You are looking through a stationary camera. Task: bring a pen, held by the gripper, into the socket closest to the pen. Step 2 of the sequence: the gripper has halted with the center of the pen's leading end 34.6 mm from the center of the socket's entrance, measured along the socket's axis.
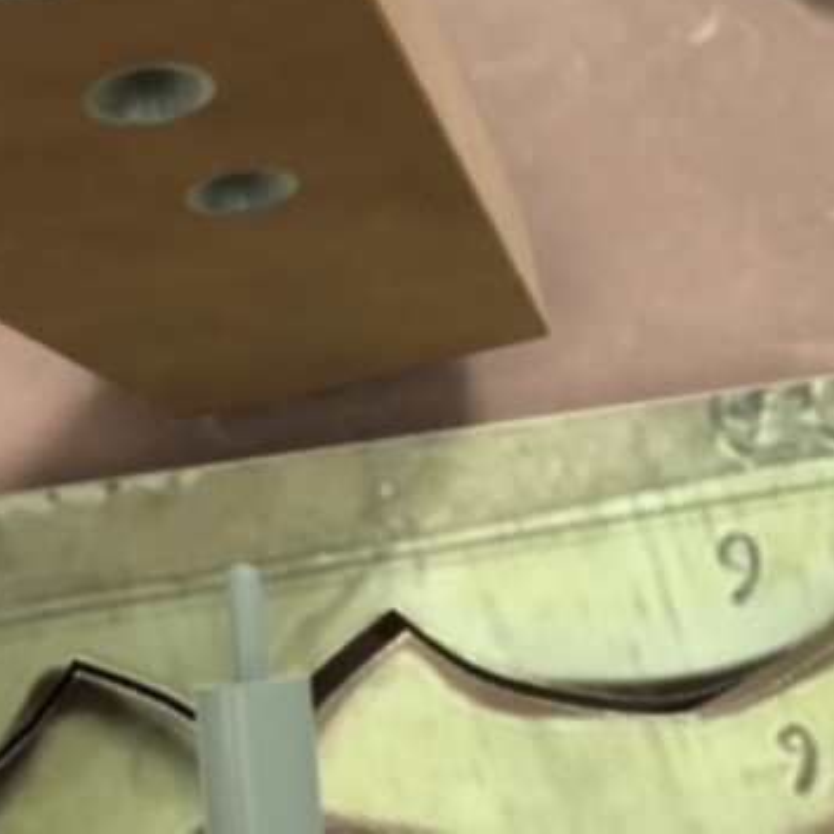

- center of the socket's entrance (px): (148, 94)
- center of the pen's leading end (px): (241, 562)
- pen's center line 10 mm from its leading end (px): (255, 729)
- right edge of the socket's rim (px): (203, 87)
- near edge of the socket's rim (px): (144, 69)
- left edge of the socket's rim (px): (92, 102)
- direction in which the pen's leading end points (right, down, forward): [-0.09, -0.96, 0.25]
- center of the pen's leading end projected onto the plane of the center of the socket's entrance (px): (172, 79)
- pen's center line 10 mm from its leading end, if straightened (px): (265, 728)
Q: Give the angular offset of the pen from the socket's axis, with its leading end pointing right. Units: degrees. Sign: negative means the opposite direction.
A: 3
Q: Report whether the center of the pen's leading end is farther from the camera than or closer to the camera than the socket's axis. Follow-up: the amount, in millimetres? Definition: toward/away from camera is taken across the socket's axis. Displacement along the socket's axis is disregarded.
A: 2.0 mm closer
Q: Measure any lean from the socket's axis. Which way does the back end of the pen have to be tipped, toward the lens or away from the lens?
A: Toward the lens
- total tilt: 9°
